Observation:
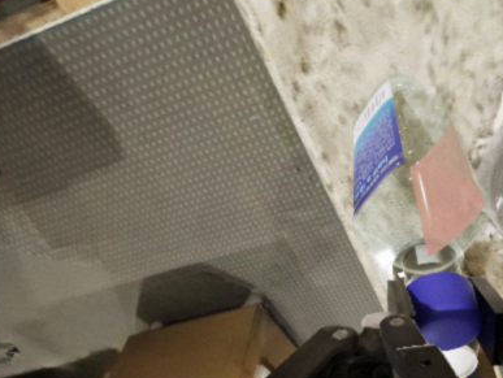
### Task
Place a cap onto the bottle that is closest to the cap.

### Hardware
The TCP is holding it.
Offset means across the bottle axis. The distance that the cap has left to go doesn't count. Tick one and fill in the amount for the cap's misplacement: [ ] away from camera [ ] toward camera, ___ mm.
Away from camera, 2 mm
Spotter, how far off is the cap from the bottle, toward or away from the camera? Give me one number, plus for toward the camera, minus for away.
-2 mm
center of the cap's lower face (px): [437, 295]
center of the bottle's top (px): [434, 287]
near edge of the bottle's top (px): [430, 267]
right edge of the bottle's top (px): [464, 281]
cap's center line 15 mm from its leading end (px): [443, 324]
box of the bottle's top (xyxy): [405, 266, 464, 305]
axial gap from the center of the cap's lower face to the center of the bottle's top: 3 mm
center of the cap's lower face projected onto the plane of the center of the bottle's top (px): [436, 289]
